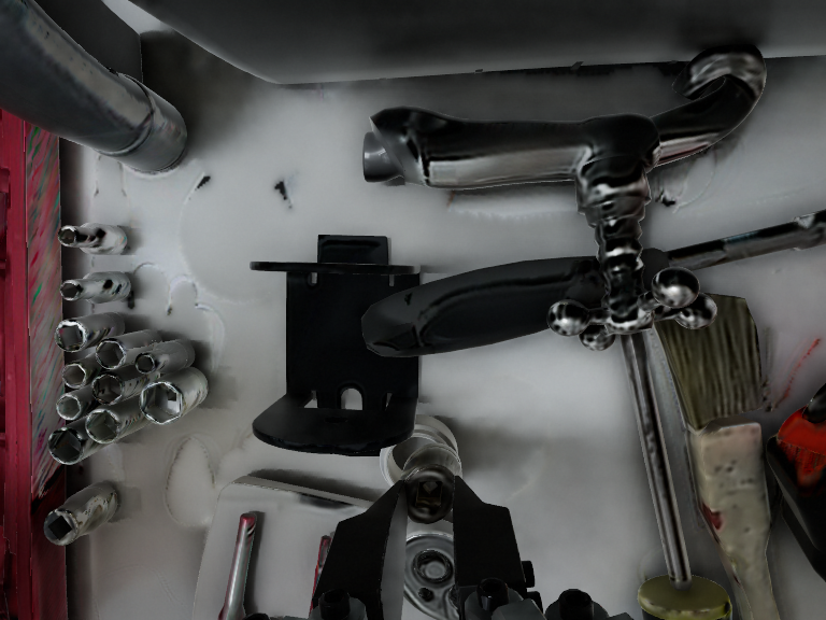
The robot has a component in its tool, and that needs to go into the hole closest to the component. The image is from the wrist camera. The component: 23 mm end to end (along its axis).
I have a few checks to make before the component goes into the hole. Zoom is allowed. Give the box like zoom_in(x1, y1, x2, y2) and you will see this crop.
zoom_in(360, 390, 510, 540)
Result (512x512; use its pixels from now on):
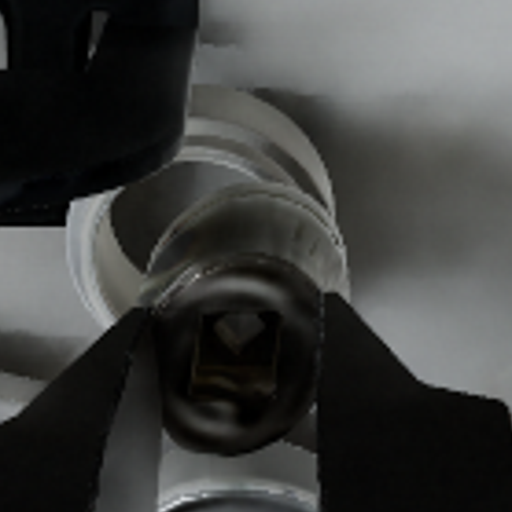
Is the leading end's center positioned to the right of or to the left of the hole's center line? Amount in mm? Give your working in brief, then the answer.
Leading end at [246, 282], hole at [201, 260]
Gap along the axis ≈ 10.6 mm
Pushed straight in, it lands at [248, 242]
Its miss has a component of 45.5 px to the right
Scale that way ≈ 10.07 px/mm
Offset = 45.5 / 10.07 = 4.5 mm
Answer: 4.5 mm right
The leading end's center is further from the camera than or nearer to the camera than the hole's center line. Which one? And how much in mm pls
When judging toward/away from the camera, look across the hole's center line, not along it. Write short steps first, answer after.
Leading end at [246, 282], hole at [201, 260]
Gap along the axis ≈ 10.6 mm
Pushed straight in, it lands at [248, 242]
Its miss has a component of 21.5 px nearer to the camera
Scale that way ≈ 9.73 px/mm
Offset = 21.5 / 9.73 = 2.2 mm
Answer: 2.2 mm nearer
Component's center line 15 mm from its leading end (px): [241, 340]
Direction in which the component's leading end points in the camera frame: [0.06, -0.05, 1.00]
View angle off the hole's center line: 20°
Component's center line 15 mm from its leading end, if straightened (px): [243, 346]
